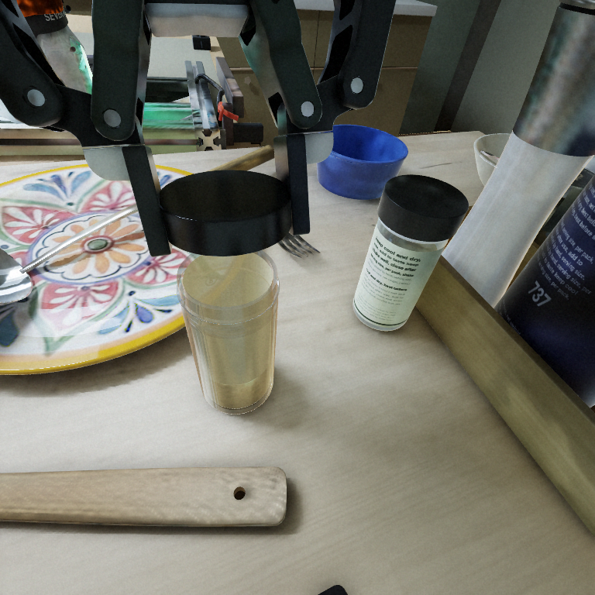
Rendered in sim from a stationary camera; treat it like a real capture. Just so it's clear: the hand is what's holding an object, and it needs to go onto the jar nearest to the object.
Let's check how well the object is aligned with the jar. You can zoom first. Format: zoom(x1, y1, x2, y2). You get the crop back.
zoom(120, 130, 300, 310)
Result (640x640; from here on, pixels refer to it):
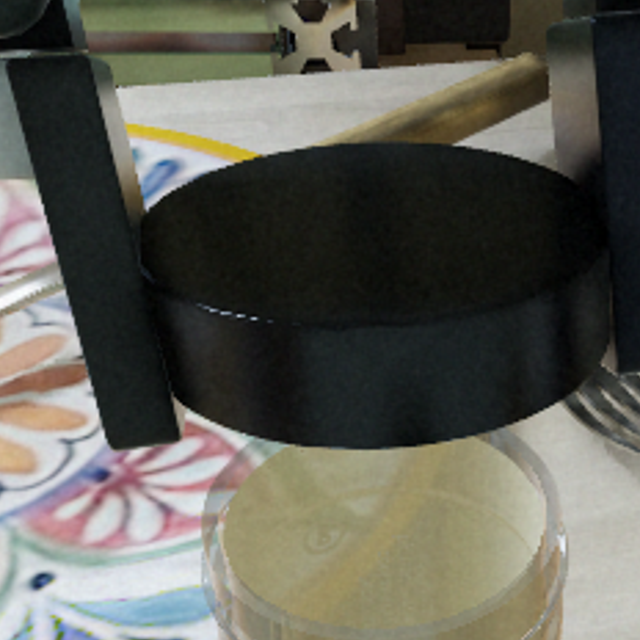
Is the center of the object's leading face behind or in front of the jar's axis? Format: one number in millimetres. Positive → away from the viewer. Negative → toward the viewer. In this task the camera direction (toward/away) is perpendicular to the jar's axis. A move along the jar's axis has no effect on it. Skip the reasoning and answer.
+0.8
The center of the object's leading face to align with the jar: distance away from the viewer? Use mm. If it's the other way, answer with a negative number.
-0.8
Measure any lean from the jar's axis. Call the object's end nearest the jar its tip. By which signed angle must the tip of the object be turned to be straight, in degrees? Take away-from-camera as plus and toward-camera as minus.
+7.8°
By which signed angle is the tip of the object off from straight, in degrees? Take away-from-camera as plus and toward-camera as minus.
-7.8°
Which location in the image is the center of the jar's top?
[385, 508]
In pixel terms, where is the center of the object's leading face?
[387, 331]
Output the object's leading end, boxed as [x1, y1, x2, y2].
[152, 240, 610, 451]
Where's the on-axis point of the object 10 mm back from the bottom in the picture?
[378, 246]
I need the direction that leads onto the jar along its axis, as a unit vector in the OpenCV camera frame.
[-0.08, 0.68, 0.72]
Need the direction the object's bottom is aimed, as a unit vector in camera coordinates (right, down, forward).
[-0.03, 0.77, 0.63]
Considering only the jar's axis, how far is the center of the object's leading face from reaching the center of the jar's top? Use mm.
26.4 mm
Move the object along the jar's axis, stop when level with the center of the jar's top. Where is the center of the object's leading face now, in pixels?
[400, 503]
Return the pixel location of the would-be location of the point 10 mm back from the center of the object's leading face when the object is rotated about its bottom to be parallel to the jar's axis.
[381, 252]
